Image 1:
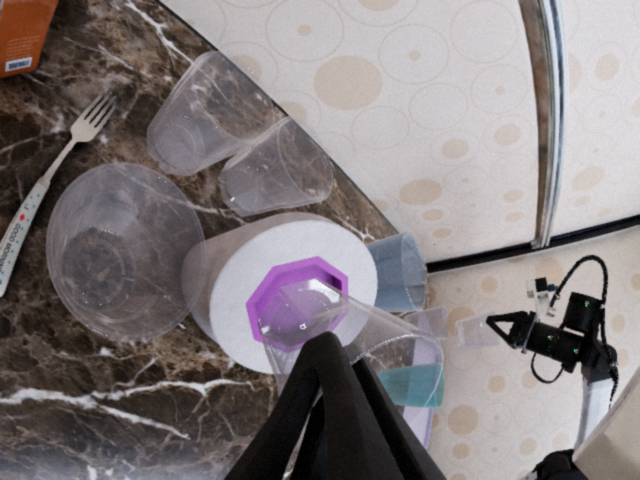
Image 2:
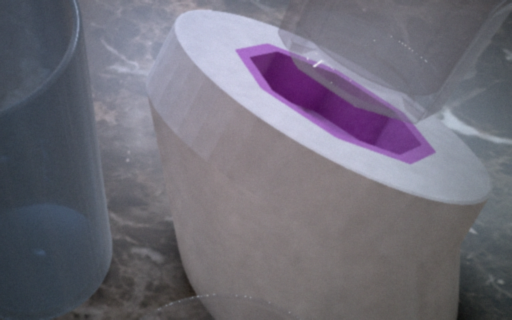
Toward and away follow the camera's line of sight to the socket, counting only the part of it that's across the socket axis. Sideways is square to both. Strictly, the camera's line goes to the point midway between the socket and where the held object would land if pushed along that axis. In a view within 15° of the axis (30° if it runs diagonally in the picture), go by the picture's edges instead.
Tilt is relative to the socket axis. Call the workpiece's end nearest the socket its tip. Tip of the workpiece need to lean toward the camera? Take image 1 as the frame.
Yes

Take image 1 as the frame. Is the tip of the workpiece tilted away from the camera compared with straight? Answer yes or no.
yes

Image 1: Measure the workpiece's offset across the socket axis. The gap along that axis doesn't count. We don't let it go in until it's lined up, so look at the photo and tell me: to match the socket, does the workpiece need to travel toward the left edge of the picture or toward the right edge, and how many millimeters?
Toward the right edge, 3.8 mm

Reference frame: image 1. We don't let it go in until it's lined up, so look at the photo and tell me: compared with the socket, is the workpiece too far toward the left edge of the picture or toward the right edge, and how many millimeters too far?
Toward the left edge, 3.8 mm

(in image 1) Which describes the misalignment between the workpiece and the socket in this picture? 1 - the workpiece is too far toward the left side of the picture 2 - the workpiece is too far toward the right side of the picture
1

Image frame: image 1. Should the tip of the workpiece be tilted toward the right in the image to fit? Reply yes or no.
yes

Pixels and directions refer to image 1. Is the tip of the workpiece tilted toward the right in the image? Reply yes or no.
no

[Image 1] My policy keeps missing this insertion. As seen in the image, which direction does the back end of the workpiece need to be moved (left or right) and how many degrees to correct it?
Left, 5 degrees
